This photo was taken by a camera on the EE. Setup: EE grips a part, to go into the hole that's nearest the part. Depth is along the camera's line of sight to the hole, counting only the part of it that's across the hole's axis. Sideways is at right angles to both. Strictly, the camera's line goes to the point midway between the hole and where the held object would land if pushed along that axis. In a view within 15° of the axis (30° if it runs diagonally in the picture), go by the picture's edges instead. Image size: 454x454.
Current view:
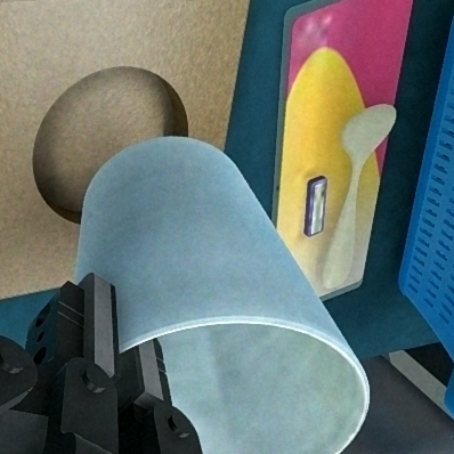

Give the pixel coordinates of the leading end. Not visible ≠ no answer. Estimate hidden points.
[163, 208]

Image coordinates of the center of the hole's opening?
[113, 152]

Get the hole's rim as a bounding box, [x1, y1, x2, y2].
[32, 66, 188, 226]

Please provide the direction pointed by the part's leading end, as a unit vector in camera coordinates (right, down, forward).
[-0.02, -0.66, 0.76]

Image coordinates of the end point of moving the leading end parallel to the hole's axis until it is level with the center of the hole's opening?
[127, 171]

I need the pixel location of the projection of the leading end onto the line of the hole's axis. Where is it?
[148, 188]

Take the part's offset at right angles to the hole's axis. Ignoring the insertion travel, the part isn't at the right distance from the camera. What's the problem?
It's too far from the camera.

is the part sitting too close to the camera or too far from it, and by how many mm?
too far from the camera, 12.1 mm

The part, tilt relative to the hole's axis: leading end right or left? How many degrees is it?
right, 17°

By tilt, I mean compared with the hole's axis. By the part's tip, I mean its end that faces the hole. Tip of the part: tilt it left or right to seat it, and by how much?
Left by 17°
